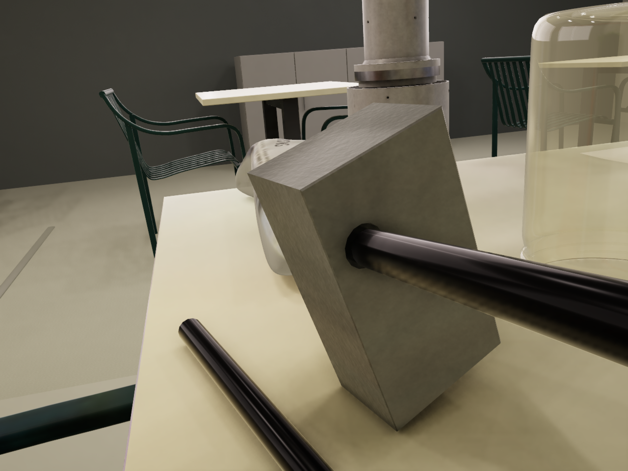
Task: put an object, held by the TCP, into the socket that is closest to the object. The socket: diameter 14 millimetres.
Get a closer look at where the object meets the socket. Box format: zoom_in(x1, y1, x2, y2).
zoom_in(320, 140, 520, 340)
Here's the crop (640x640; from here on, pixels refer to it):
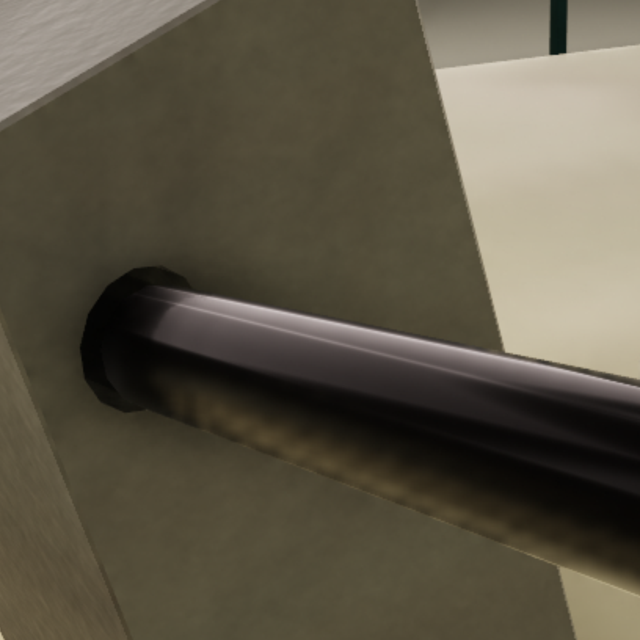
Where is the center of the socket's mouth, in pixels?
[143, 339]
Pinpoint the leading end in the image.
[160, 347]
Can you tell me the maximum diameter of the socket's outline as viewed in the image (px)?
150 px
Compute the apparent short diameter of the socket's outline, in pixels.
116 px
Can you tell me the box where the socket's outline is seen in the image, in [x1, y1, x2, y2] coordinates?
[81, 266, 202, 411]
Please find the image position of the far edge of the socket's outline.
[196, 361]
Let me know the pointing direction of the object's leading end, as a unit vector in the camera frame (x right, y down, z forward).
[-0.31, -0.10, 0.95]
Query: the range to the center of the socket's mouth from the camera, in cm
15.9 cm
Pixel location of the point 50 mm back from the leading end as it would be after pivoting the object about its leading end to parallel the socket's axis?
[606, 533]
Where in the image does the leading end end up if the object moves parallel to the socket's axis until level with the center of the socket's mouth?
[148, 342]
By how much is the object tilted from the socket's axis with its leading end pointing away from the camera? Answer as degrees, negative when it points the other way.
15
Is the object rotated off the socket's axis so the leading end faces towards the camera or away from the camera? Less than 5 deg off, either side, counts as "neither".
Away
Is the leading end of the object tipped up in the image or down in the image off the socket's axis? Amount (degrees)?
Down, 3 deg
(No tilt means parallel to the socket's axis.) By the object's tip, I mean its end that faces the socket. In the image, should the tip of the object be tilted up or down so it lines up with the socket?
up
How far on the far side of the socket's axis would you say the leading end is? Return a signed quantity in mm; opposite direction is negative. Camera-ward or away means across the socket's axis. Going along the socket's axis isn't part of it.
1
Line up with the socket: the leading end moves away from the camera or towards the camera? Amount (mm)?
Towards, 1 mm
